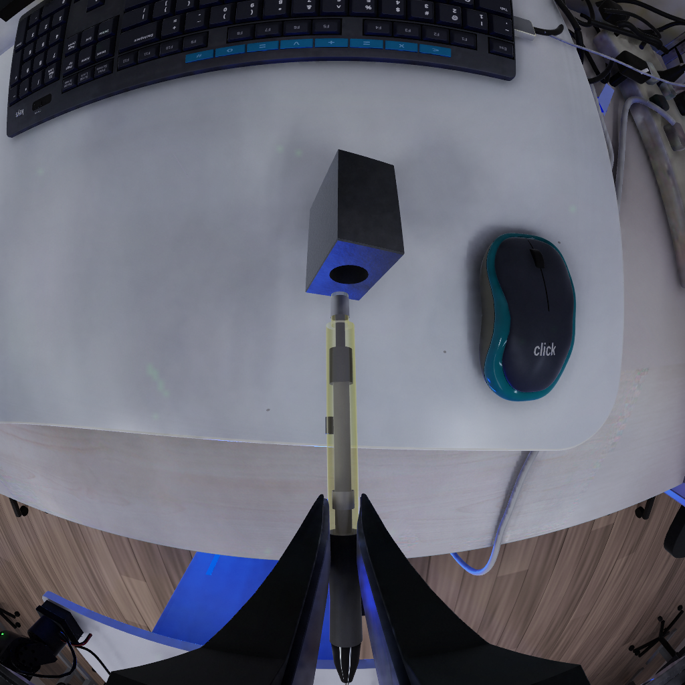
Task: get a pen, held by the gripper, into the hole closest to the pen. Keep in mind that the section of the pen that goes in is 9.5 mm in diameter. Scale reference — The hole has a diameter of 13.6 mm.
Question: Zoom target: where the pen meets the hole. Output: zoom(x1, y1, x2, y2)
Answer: zoom(260, 240, 390, 370)
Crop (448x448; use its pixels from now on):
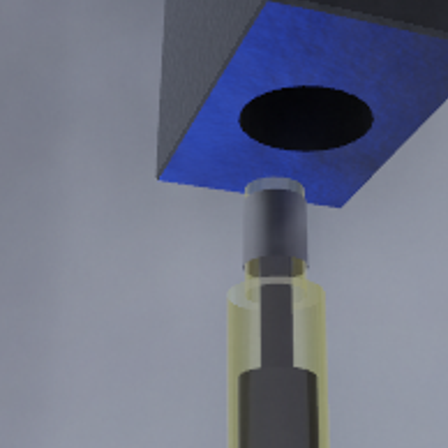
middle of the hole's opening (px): (306, 120)
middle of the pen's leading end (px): (274, 190)
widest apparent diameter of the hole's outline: 135 px
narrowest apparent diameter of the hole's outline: 66 px
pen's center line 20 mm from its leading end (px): (277, 380)
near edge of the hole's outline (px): (306, 85)
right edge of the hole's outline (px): (373, 120)
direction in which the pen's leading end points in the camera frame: [-0.02, -0.95, 0.31]
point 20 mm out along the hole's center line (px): (308, 305)
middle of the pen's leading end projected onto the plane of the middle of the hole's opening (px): (274, 131)
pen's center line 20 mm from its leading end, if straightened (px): (274, 380)
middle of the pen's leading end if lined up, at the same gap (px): (306, 179)
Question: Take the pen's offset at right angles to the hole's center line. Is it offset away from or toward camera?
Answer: Away
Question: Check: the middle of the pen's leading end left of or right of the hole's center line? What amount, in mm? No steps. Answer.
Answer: left, 3 mm
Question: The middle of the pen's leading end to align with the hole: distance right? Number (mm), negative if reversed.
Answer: 3
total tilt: 0.9 degrees
